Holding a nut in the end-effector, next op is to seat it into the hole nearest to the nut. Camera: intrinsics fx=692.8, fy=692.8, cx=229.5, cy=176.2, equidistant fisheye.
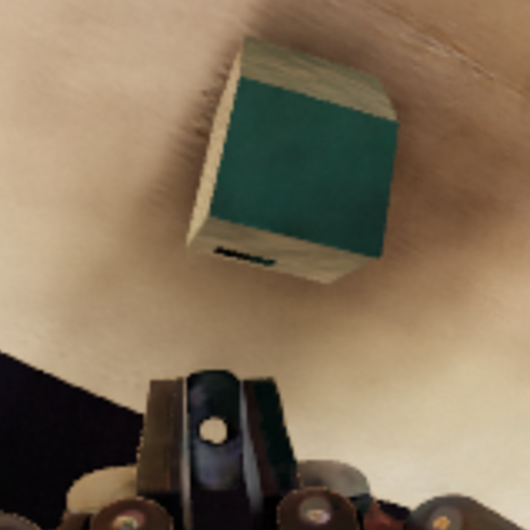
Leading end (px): [210, 370]
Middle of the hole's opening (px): [244, 257]
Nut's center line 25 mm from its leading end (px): [216, 486]
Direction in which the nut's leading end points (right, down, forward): [-0.05, -0.95, 0.32]
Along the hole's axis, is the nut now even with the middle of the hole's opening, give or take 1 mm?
No
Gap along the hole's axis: 25.3 mm
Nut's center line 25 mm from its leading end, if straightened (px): [185, 484]
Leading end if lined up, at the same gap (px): [220, 372]
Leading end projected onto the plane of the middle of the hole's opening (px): [234, 257]
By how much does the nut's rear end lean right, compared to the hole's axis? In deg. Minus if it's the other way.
+15
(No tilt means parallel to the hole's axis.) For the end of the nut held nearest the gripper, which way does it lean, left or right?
right
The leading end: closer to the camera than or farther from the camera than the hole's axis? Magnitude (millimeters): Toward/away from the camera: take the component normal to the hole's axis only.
Unclear from this view: probably between 5.0 mm closer and 9.0 mm farther. I'd look again from closer, or from another side.
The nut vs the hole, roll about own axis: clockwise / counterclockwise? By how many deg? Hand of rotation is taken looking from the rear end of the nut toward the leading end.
Unclear from this view: somewhere between 2 deg clockwise and 25 deg counterclockwise. I'd look again from closer, or from another side.
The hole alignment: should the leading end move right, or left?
Right
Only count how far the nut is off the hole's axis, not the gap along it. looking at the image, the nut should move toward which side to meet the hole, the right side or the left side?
the right side
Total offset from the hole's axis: 3.2 mm
